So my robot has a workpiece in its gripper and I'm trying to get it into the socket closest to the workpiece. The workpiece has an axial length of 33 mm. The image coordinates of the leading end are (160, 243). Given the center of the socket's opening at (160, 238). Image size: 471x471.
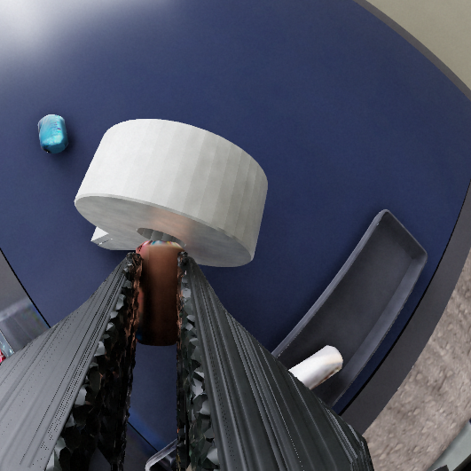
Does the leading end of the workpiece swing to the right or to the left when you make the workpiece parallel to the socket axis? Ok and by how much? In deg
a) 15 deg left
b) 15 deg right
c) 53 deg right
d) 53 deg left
b

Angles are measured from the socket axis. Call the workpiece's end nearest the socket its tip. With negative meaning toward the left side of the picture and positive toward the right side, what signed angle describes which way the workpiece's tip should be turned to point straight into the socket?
+15°

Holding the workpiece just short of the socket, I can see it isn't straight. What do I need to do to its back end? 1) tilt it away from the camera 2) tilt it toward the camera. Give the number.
2

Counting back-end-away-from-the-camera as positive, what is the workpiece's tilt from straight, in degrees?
3 degrees

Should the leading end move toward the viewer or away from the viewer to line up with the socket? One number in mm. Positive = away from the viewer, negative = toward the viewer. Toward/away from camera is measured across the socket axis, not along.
1.6

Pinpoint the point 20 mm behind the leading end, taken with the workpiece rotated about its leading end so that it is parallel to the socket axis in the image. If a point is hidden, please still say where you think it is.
(141, 301)

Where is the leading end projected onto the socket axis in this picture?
(159, 243)

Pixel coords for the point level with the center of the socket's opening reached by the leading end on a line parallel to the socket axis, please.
(162, 237)
